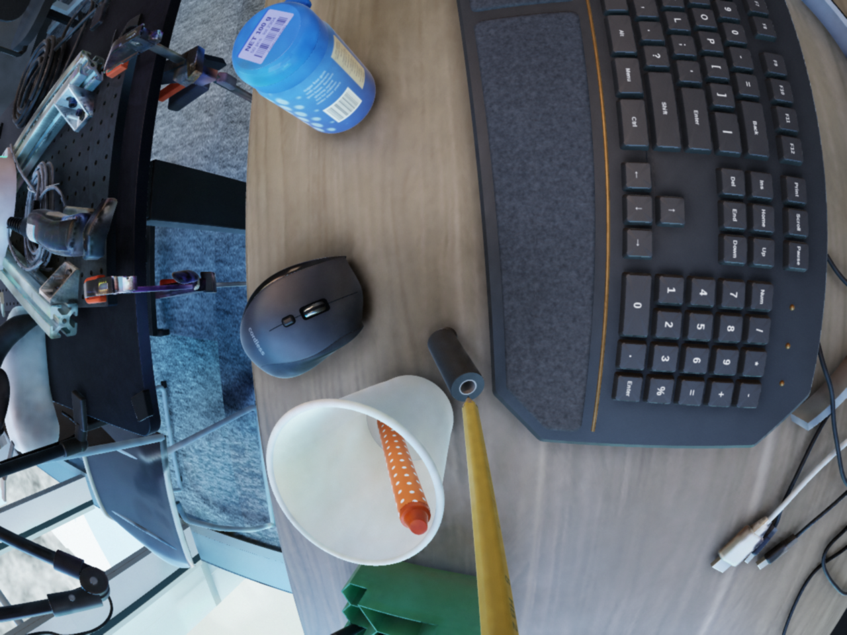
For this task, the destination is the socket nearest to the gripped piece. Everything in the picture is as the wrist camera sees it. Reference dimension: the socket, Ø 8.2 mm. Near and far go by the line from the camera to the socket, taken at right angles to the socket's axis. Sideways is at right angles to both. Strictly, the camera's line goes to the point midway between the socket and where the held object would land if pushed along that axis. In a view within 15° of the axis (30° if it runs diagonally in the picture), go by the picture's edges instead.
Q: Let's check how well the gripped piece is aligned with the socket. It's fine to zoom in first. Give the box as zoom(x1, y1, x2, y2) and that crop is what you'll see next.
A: zoom(420, 350, 520, 450)
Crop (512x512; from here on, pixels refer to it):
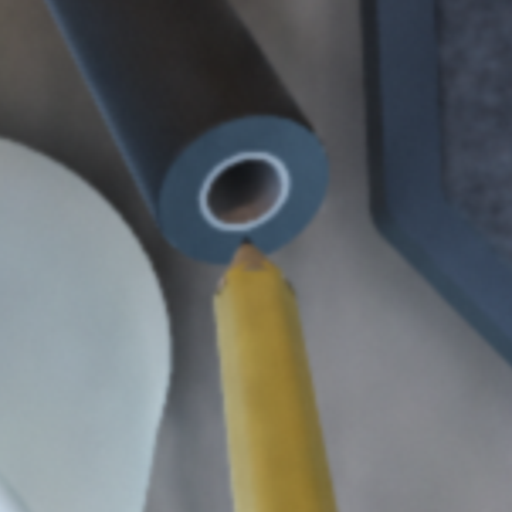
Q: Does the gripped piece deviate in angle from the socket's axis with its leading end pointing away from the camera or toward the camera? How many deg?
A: away, 22 degrees
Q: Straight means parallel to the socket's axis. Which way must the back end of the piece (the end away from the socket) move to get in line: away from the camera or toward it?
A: Away from the camera
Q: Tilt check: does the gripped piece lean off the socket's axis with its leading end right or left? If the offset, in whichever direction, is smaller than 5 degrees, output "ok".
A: right
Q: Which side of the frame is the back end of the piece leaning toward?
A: Left
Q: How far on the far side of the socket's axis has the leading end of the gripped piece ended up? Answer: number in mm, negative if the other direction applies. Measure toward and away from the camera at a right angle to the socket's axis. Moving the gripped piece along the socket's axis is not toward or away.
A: -1.2
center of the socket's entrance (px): (244, 191)
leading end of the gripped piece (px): (245, 239)
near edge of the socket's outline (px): (229, 164)
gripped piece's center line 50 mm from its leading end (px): (279, 463)
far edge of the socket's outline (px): (259, 218)
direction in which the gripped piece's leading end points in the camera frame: [0.05, -0.16, 0.99]
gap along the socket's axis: 7.9 mm
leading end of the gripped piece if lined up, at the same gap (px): (269, 235)
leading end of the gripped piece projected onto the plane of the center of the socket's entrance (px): (221, 195)
